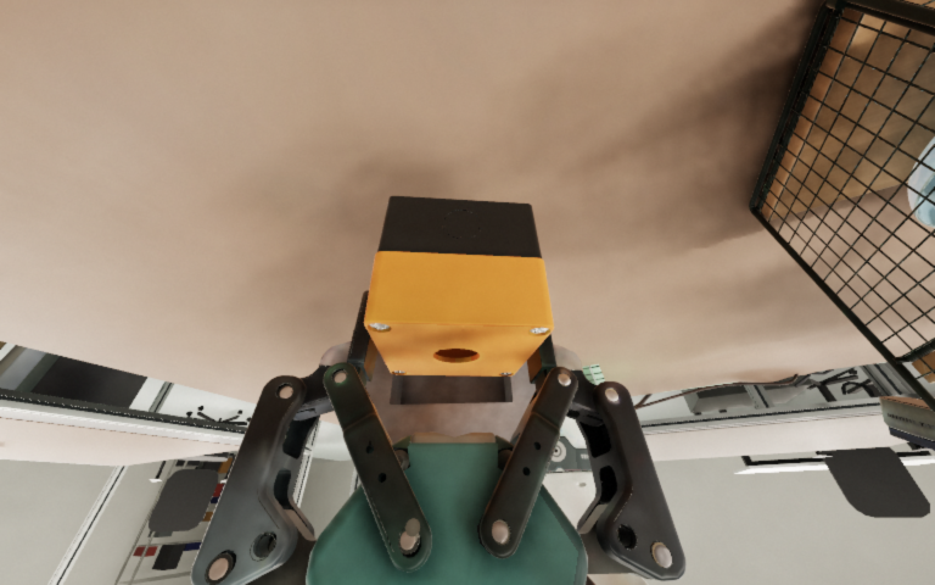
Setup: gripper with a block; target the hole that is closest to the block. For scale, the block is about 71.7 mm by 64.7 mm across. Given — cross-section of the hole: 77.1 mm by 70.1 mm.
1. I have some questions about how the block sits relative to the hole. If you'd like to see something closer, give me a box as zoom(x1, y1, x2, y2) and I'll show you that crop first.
zoom(290, 200, 550, 460)
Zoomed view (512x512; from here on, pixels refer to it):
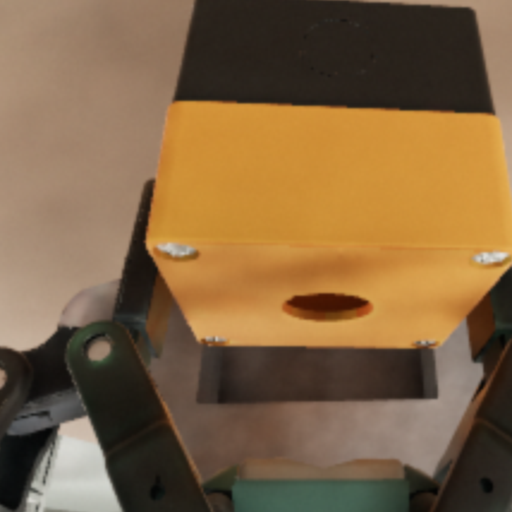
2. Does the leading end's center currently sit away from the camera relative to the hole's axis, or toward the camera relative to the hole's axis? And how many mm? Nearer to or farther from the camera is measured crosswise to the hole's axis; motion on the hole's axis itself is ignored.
Away, 6.5 mm
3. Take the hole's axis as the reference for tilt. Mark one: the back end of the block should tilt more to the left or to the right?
left
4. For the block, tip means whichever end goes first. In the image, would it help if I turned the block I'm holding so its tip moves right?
Yes
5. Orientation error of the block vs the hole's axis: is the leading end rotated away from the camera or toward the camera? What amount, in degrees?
Away, 6 deg
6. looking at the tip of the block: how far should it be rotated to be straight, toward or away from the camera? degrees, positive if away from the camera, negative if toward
-6°
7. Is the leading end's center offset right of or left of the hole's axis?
Right
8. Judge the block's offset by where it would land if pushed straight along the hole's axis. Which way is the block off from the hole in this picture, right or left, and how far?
Right, 2.5 mm
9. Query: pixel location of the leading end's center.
(322, 247)
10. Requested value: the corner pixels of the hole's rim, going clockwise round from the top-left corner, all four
(219, 214), (419, 211), (439, 399), (195, 404)
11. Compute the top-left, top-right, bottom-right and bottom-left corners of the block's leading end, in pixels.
(223, 159), (422, 166), (436, 349), (202, 346)
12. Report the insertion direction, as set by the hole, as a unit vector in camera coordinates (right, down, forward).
[-0.01, 0.58, 0.81]
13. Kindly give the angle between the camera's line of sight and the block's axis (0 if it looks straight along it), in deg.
23 deg
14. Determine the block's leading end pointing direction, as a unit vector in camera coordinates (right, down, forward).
[-0.08, 0.49, 0.87]
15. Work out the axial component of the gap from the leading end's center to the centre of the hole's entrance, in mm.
23.7 mm
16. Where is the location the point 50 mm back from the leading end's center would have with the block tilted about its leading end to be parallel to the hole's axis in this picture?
(316, 150)
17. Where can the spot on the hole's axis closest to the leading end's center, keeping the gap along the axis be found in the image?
(316, 266)
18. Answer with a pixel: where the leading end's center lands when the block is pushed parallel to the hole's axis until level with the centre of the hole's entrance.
(324, 280)
